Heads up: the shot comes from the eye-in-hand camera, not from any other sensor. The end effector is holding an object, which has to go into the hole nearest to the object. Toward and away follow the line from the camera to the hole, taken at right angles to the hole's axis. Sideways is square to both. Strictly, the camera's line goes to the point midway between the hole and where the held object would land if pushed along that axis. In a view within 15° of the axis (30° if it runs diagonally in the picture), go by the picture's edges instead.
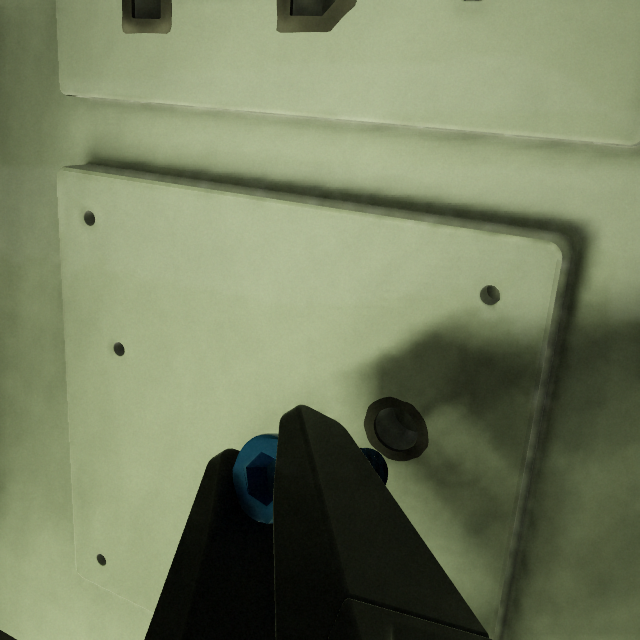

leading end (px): (369, 471)
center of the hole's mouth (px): (395, 429)
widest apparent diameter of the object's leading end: 48 px
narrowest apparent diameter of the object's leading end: 39 px
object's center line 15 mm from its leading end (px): (318, 474)
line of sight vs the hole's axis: 32°
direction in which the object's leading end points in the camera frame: [0.61, 0.14, 0.78]
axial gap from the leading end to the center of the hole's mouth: 9.0 mm
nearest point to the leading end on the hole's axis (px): (375, 449)
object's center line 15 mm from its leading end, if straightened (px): (330, 511)
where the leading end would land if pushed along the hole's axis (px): (388, 451)
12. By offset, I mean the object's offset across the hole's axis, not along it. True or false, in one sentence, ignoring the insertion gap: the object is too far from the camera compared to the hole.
True, it is too far from the camera.
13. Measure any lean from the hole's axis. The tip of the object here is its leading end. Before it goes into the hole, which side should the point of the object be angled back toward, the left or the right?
It should be angled back toward the left.
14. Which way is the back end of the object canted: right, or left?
It's canted left.
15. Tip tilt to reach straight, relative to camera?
10° toward the camera.
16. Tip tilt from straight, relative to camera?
10° away from the camera.
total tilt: 23°
